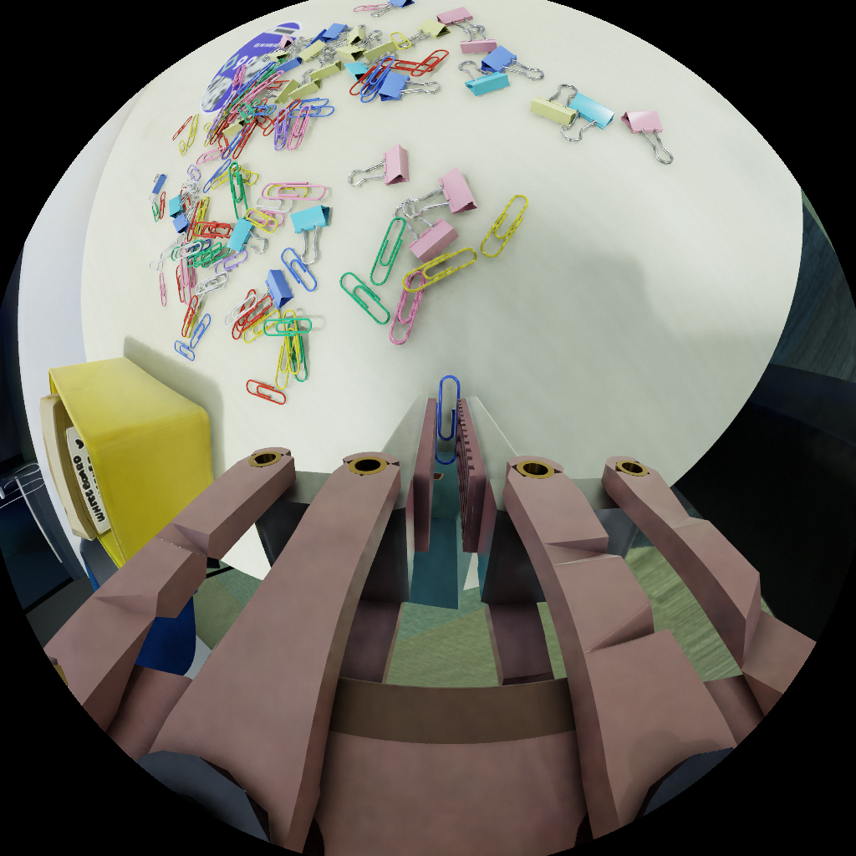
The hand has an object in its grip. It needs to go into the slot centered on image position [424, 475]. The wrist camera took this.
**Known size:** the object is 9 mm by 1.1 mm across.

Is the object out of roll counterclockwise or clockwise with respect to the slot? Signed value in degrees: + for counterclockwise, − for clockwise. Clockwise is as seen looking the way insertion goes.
10
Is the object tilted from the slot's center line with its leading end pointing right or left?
left
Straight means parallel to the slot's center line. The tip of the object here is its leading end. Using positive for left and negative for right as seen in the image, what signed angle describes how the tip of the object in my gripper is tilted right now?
4°
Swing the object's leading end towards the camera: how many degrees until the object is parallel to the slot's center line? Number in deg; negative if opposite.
1
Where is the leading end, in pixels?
(445, 464)
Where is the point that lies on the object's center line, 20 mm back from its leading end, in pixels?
(446, 412)
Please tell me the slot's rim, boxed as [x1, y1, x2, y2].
[405, 471, 442, 479]
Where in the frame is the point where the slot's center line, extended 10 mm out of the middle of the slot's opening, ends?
(422, 451)
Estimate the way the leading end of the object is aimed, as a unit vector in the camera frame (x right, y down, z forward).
[-0.01, 0.96, 0.28]
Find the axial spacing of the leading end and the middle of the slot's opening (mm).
4.1
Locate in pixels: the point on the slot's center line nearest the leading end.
(423, 465)
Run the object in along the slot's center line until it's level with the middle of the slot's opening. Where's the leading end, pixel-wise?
(445, 474)
